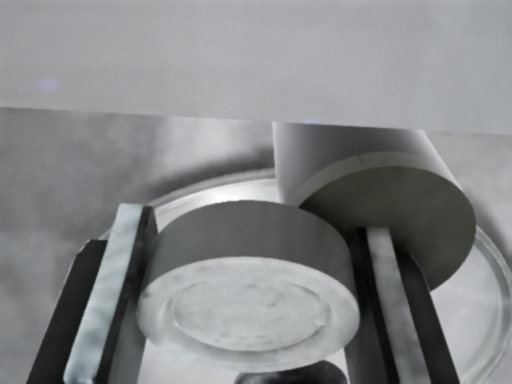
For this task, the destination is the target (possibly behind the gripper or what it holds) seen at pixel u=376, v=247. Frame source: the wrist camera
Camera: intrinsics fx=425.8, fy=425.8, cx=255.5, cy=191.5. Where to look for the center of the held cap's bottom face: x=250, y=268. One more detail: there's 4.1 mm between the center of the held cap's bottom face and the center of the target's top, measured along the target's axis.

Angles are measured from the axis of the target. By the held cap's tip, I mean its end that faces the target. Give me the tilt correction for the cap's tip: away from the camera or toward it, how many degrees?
Away from the camera, 9°
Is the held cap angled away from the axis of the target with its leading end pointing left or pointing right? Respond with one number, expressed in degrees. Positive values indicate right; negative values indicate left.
3
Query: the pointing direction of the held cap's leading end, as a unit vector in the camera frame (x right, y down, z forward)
[0.01, -0.70, 0.71]
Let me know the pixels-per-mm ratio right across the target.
4.9
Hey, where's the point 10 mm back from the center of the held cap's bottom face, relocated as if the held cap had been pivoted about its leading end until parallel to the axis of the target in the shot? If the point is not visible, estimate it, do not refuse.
x=250, y=308
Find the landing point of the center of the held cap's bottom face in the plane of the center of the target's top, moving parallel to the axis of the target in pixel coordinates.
x=250, y=254
